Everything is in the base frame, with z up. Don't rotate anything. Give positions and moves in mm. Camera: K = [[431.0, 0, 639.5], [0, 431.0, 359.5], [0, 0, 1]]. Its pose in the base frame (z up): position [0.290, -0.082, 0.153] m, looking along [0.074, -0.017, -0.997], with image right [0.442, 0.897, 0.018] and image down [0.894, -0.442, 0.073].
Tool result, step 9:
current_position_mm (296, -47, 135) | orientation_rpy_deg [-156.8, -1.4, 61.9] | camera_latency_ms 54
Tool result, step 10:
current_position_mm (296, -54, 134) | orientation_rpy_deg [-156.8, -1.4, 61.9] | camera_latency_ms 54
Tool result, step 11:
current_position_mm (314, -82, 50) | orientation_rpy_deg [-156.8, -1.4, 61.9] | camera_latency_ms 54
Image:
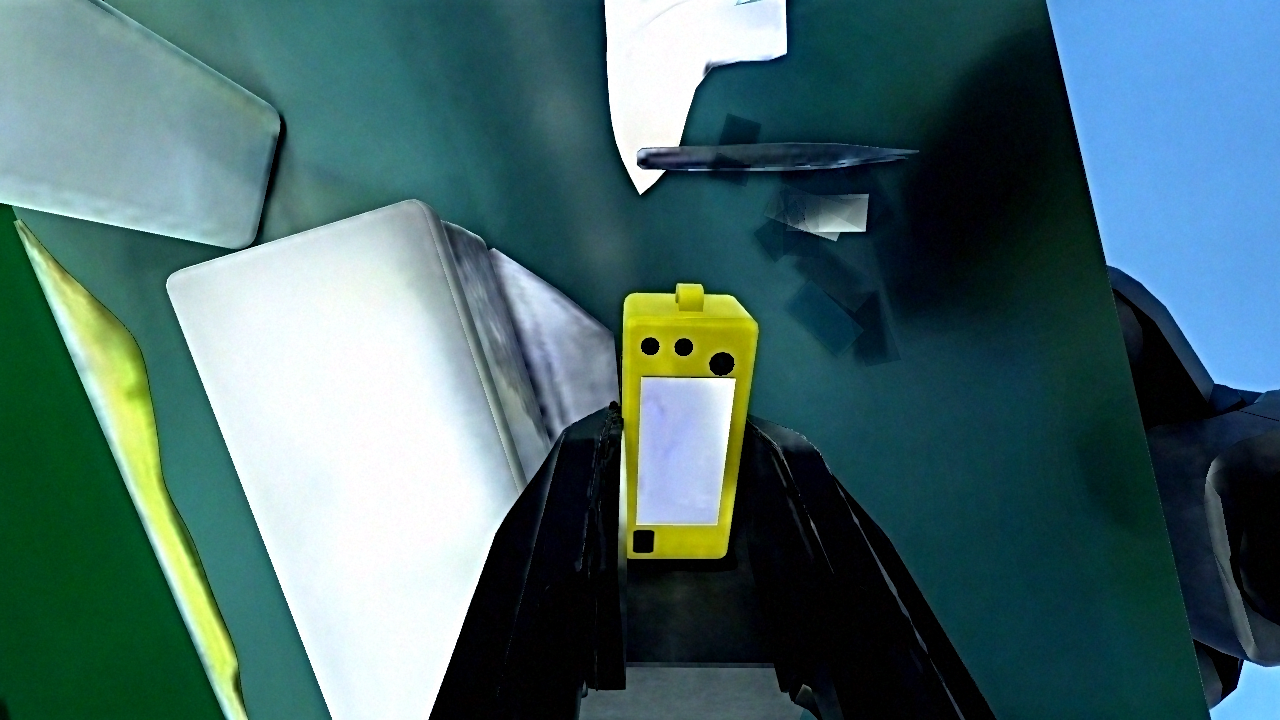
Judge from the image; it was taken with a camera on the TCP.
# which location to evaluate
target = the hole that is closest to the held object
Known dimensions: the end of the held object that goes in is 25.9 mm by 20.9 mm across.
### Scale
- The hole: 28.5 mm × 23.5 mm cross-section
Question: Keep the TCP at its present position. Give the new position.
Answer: (314, -82, 50)

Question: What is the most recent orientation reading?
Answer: [-156.8, -1.4, 61.9]

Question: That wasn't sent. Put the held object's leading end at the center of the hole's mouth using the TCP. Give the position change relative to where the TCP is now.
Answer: (2, 1, -3)
